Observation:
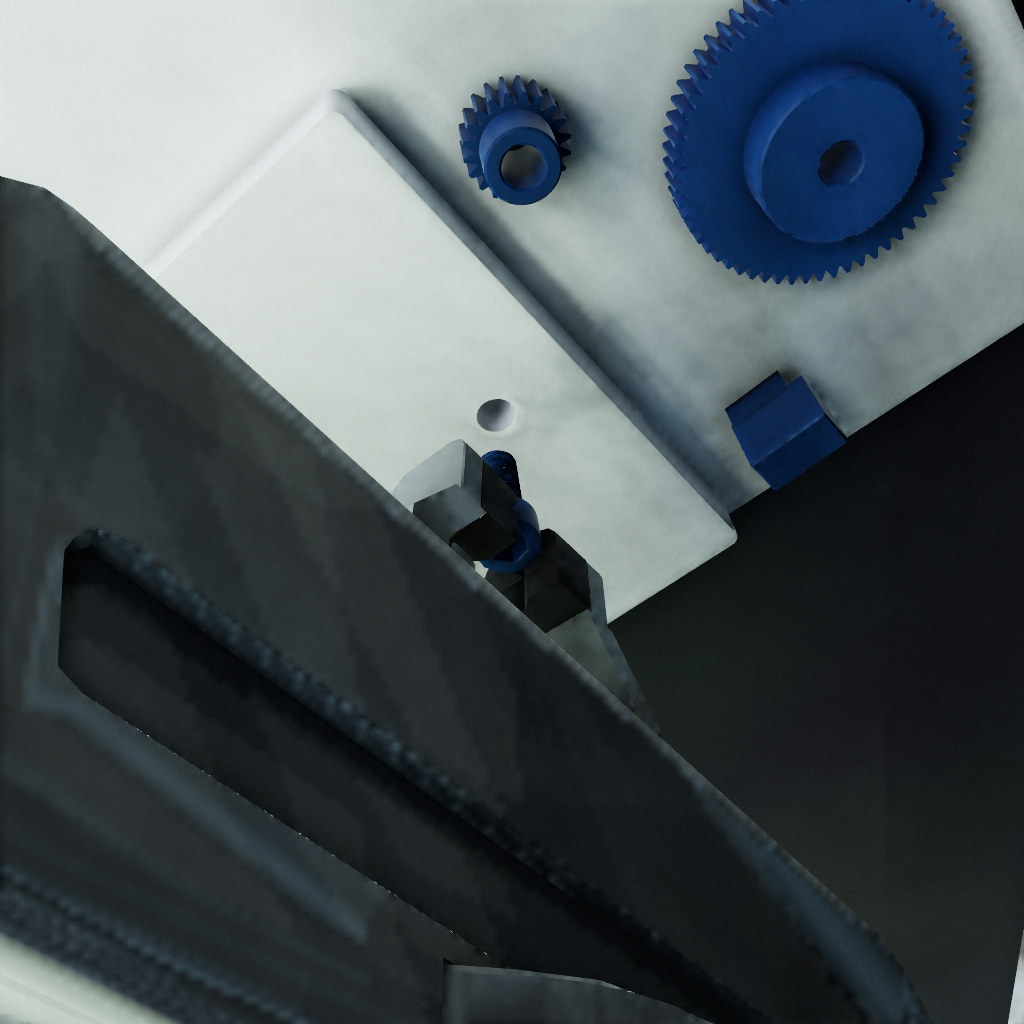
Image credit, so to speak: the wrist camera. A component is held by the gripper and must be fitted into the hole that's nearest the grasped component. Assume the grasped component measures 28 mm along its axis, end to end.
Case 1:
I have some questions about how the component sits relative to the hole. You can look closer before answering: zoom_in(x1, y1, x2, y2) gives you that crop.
zoom_in(410, 260, 650, 500)
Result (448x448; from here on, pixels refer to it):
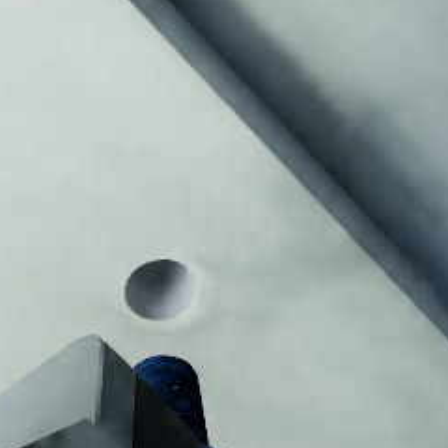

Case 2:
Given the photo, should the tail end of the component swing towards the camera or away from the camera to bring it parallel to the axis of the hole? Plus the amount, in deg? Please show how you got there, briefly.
If it were straight, the component would be seen about 37° from end-on
It's seen about 32° from end-on
Its tail end leans 37 - 32 = 5° towards the camera, so its leading end points away from the camera
Answer: 5 degrees away

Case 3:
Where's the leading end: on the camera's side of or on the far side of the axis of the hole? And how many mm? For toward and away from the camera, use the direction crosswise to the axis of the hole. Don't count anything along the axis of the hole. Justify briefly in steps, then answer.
Leading end at (161, 383), hole at (161, 291)
Gap along the axis ≈ 30.0 mm
Pushed straight in, it lands at (137, 236)
Its miss has a component of 57.5 px towards the camera
Scale that way ≈ 6.8 px/mm
Offset = 57.5 / 6.8 = 8.5 mm
Answer: 8.5 mm to the camera's side

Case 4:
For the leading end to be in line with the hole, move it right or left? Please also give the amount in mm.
1.8 mm right

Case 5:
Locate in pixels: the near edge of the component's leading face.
(156, 352)

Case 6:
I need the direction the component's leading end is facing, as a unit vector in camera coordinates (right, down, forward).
[-0.08, -0.57, 0.82]

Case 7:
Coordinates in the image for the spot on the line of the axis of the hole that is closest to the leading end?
(188, 439)

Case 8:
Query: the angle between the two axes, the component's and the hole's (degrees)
5
